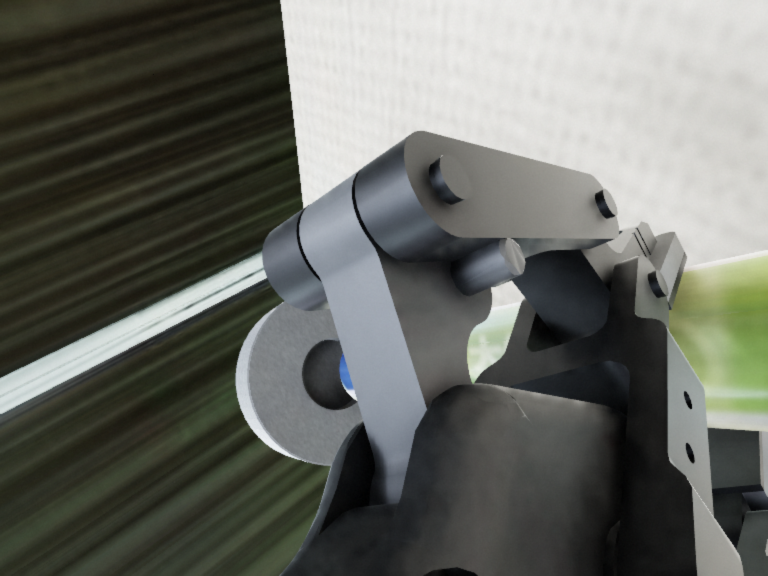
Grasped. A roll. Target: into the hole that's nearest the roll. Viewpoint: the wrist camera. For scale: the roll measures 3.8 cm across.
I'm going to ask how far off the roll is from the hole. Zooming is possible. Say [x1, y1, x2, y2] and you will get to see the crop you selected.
[240, 210, 500, 470]
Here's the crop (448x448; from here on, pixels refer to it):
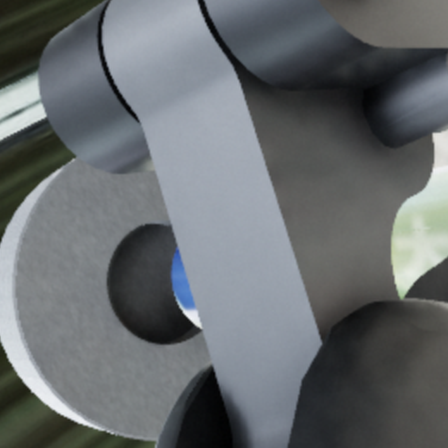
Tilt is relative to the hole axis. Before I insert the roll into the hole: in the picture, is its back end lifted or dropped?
Dropped
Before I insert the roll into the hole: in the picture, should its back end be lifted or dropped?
Lifted
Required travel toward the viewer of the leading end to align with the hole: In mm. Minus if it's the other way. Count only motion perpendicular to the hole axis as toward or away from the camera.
18.0
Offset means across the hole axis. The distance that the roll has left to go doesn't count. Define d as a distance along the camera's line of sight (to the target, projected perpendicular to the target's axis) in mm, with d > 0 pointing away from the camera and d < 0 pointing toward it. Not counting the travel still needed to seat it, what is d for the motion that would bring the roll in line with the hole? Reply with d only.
-18.0
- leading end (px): [225, 274]
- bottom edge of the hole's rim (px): [175, 343]
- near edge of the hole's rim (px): [107, 290]
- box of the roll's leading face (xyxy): [169, 214, 278, 335]
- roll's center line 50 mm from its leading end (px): [302, 268]
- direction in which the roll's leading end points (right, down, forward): [-0.44, 0.16, 0.88]
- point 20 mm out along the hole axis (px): [190, 277]
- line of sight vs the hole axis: 20°
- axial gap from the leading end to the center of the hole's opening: 5.0 mm
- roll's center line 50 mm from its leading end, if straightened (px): [299, 263]
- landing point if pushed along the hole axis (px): [219, 275]
